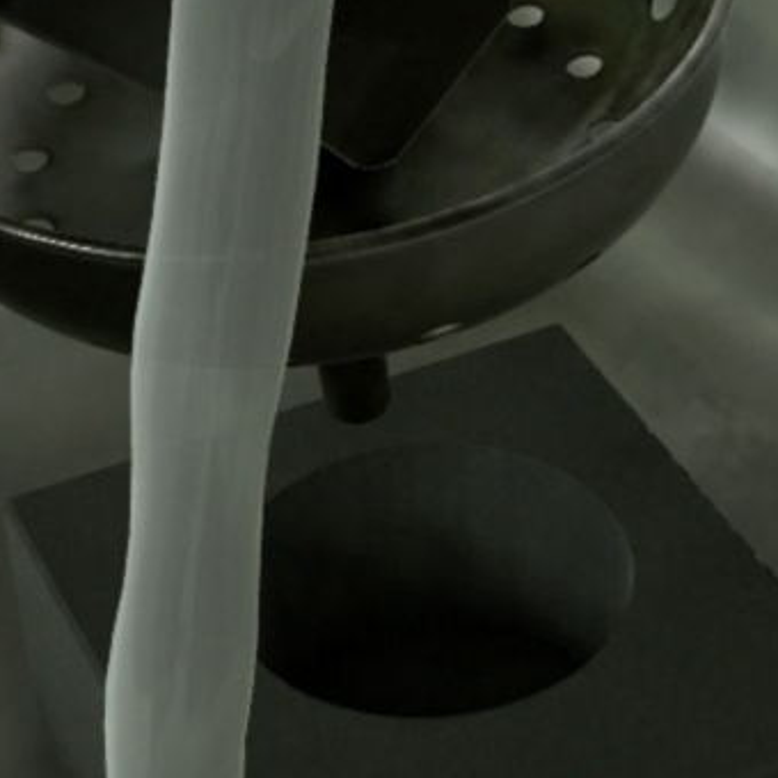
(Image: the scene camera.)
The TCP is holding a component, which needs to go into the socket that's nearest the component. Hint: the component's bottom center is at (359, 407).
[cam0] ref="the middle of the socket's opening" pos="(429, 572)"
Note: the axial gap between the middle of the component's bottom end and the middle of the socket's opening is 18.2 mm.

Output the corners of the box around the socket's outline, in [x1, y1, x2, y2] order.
[226, 442, 634, 718]

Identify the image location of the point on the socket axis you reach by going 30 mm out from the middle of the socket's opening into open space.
(416, 338)

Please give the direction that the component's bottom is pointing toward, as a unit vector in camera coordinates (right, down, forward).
[0.07, 0.74, 0.67]

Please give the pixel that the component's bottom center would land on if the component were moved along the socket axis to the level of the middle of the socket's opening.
(369, 545)

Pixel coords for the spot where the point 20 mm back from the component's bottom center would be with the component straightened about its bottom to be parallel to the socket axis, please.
(347, 242)

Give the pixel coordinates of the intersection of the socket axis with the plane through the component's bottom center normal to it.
(422, 434)

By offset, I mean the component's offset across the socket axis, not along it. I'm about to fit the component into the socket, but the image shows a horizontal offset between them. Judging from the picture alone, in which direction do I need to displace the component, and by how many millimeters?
Right, 5.9 mm.

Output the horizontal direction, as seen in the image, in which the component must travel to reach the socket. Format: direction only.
right

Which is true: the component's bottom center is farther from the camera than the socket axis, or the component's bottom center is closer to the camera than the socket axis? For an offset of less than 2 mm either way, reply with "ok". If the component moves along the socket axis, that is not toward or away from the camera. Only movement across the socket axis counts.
farther

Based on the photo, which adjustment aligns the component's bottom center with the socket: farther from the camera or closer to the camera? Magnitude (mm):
4.8 mm closer

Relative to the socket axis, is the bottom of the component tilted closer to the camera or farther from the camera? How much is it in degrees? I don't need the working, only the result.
3.5 degrees farther

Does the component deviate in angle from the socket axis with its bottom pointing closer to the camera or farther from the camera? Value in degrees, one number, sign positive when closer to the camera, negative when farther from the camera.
-3.5
